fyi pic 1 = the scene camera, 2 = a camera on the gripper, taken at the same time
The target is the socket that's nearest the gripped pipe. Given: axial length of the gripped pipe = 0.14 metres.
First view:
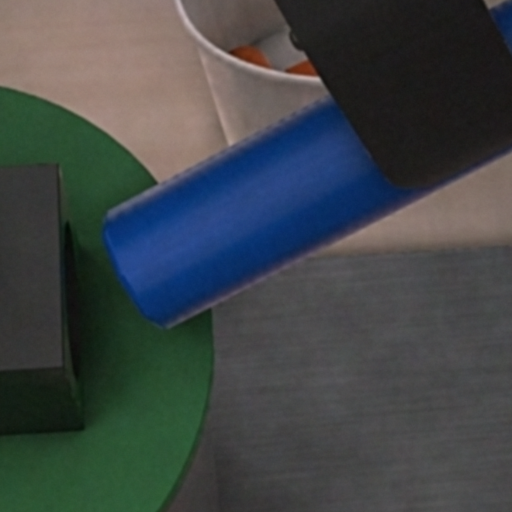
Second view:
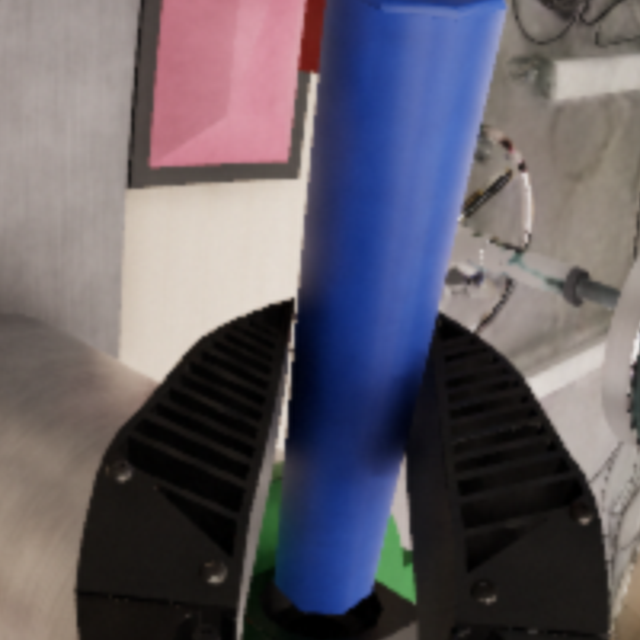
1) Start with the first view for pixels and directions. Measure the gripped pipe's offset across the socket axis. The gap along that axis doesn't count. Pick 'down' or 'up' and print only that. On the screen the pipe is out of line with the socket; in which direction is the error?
up

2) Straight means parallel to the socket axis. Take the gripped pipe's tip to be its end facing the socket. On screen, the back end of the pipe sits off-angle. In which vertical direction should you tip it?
Down

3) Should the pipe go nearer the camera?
No

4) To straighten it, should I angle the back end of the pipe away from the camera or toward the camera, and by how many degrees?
Away from the camera, 10.4 degrees

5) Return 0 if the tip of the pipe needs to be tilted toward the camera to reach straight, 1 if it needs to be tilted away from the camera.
0

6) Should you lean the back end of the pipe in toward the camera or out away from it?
away
